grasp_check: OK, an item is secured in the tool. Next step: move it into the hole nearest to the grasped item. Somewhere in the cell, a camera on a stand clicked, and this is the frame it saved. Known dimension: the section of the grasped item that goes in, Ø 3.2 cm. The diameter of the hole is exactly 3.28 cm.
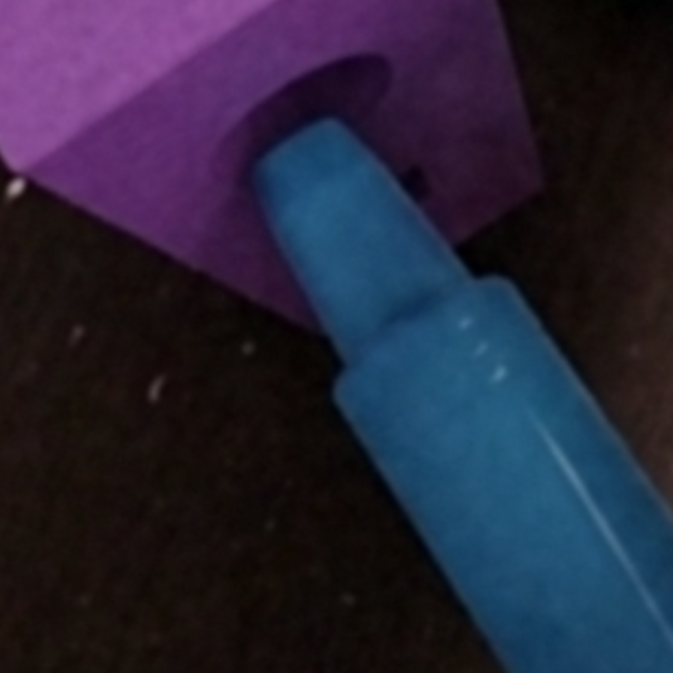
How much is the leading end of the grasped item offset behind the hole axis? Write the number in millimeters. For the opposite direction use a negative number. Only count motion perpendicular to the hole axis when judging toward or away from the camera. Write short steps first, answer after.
Leading end at (296,149), hole at (302,122)
Gap along the axis ≈ 1.0 mm
Pushed straight in, it lands at (292,144)
Its miss has a component of 12.8 px away from the viewer
Scale that way ≈ 2.29 px/mm
Offset = 12.8 / 2.29 = 5.6 mm
=> 5.6
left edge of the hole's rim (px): (211,182)
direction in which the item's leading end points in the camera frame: [-0.55, -0.81, 0.18]
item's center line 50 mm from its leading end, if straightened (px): (473,415)
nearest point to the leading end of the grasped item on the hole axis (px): (306,128)
